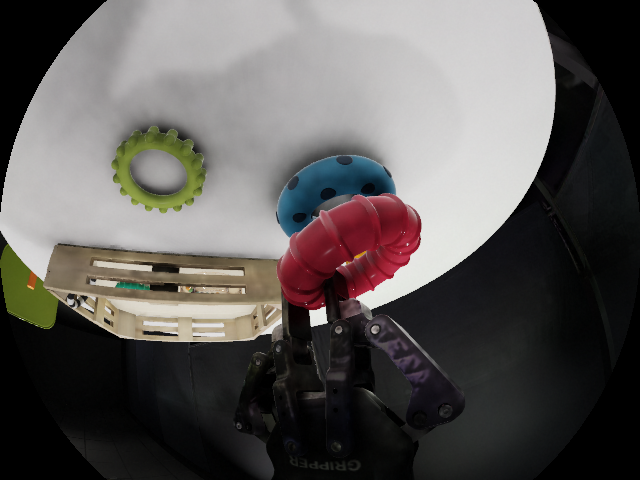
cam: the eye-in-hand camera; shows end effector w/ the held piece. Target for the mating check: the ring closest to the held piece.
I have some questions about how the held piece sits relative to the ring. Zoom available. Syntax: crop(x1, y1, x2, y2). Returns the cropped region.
crop(210, 100, 480, 370)
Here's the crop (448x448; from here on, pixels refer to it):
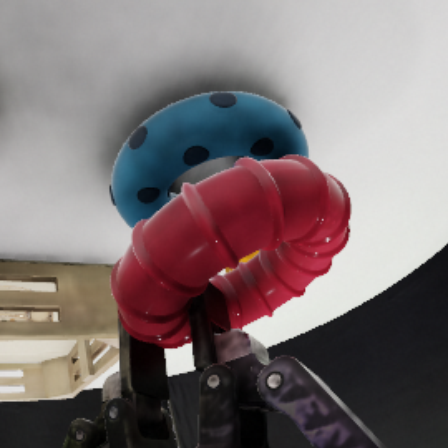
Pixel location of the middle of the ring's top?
(221,203)
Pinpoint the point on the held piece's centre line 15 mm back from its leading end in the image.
(238,265)
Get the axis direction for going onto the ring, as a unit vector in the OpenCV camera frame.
[-0.22, -0.84, 0.50]
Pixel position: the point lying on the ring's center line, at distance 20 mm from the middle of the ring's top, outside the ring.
(234,240)
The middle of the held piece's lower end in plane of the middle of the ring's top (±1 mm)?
no
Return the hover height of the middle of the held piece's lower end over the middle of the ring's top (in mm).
22.6
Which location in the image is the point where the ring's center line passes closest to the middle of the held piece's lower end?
(236,245)
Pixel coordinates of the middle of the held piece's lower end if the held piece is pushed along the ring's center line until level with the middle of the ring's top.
(206,190)
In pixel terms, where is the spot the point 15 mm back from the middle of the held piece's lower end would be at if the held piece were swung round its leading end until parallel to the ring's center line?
(231,268)
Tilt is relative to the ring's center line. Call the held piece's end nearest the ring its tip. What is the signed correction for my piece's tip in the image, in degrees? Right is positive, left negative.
11°
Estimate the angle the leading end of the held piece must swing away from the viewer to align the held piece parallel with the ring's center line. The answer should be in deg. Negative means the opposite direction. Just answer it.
-2
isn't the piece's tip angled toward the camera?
no
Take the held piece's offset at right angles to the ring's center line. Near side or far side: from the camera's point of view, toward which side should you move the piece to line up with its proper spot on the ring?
Far side
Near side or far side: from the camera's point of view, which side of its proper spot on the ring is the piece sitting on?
Near side
